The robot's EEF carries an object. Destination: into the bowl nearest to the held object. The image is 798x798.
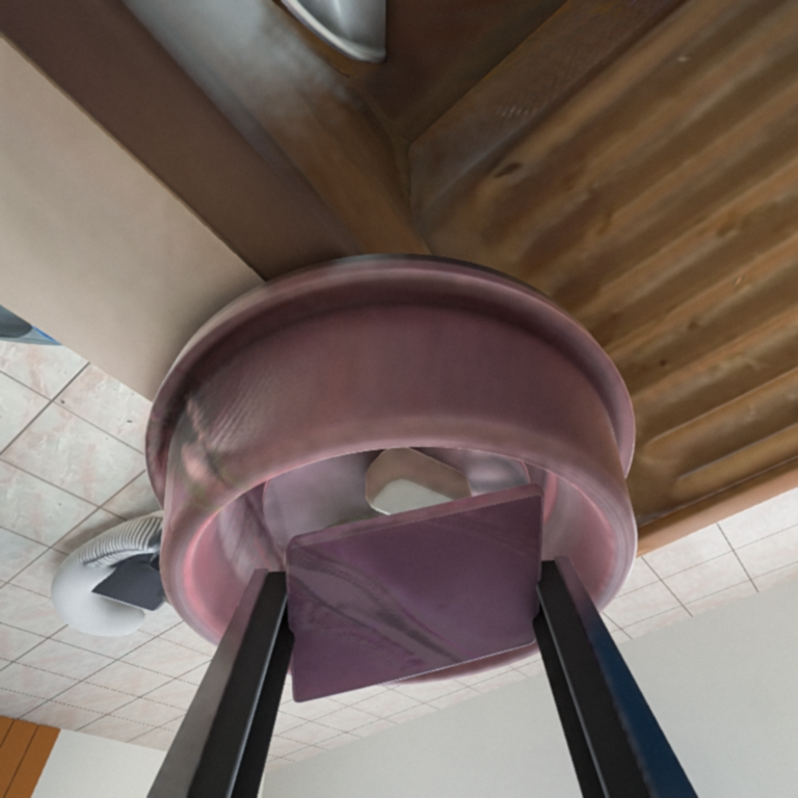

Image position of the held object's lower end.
[406, 593]
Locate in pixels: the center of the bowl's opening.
[404, 596]
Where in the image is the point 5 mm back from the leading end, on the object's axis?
[406, 606]
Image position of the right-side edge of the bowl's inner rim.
[608, 577]
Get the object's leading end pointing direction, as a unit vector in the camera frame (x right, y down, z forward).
[-0.01, -0.45, 0.89]
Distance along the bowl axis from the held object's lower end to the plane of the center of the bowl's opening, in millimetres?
10 mm
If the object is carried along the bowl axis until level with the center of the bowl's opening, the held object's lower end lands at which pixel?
[403, 564]
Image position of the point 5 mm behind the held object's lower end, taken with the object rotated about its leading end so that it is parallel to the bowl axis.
[407, 608]
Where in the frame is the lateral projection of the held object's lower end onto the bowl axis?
[406, 624]
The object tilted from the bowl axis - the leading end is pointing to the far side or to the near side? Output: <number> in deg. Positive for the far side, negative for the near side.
11
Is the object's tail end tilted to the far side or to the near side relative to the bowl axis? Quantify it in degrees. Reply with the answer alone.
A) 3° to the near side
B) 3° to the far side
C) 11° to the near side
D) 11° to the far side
C
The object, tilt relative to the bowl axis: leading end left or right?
right
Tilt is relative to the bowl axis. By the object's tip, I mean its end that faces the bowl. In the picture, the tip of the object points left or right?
right
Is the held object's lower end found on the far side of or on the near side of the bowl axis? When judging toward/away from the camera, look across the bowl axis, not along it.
near side
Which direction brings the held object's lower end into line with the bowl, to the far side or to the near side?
far side
